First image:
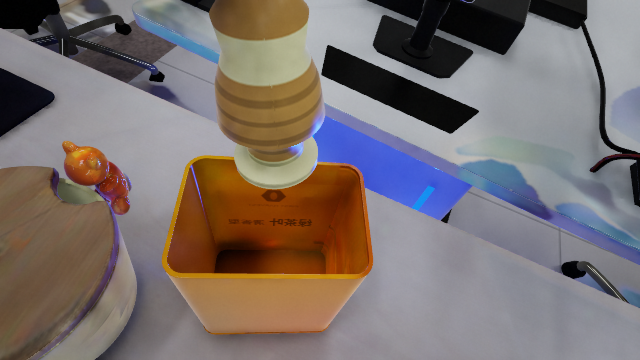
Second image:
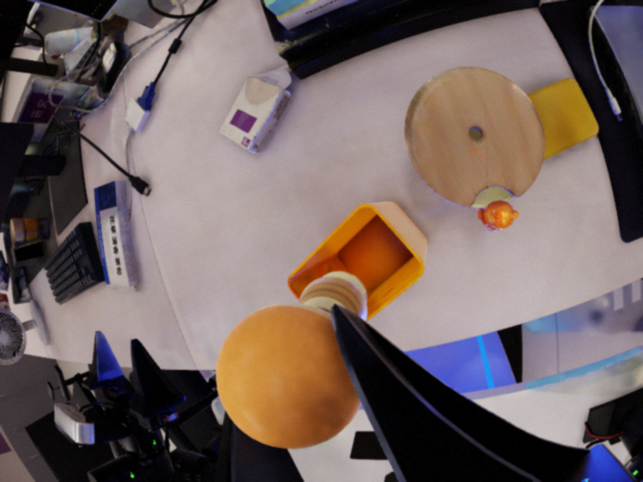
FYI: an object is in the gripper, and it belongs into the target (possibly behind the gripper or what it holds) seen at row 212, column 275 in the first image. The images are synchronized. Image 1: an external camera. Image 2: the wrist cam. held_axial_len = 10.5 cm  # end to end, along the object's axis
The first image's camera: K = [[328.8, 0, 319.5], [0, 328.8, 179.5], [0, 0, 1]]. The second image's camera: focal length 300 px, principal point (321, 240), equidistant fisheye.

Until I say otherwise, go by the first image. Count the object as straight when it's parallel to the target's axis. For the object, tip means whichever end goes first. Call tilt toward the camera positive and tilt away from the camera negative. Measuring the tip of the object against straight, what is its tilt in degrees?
+4°
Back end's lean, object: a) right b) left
b
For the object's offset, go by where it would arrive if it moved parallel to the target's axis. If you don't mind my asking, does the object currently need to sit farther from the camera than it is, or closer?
closer
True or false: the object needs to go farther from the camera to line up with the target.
False
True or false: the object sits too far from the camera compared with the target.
True
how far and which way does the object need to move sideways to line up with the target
1 mm right
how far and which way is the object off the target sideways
1 mm left
